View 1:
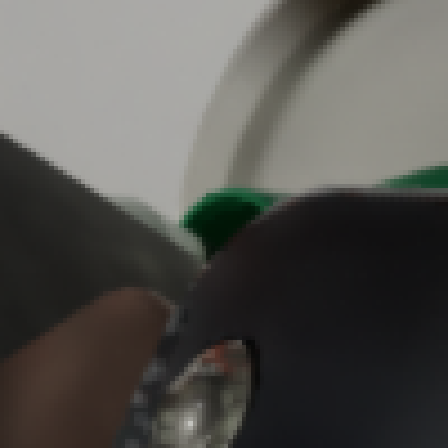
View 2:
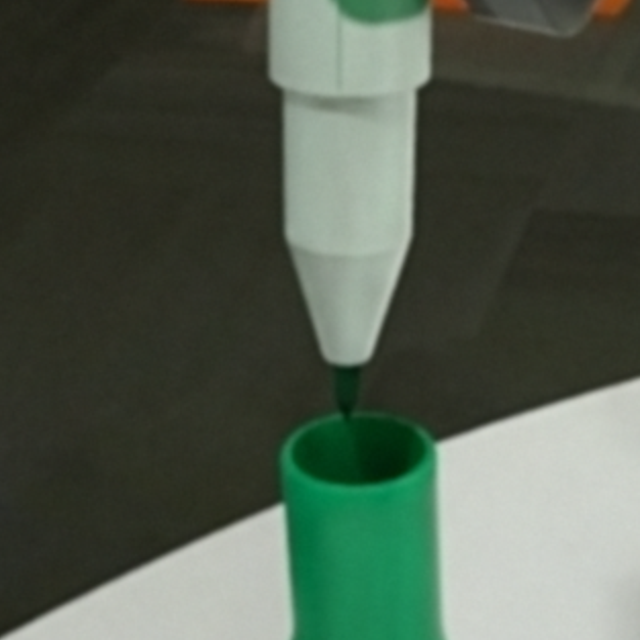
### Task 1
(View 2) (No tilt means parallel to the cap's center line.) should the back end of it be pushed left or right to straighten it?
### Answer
left

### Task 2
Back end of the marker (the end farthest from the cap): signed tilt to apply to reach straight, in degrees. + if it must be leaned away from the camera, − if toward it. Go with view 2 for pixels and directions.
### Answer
-4°

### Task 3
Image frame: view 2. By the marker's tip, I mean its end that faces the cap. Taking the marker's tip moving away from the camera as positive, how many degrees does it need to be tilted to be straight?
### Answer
4°

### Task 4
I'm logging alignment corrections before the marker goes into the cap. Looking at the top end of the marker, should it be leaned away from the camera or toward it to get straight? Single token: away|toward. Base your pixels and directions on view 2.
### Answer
toward

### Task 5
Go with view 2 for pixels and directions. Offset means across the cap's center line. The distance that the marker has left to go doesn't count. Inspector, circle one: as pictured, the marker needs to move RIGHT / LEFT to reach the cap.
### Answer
Right

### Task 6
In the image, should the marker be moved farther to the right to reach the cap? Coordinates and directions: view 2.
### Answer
Yes

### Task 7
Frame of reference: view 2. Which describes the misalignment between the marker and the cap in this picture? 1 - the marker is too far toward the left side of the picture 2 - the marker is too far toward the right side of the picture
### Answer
1
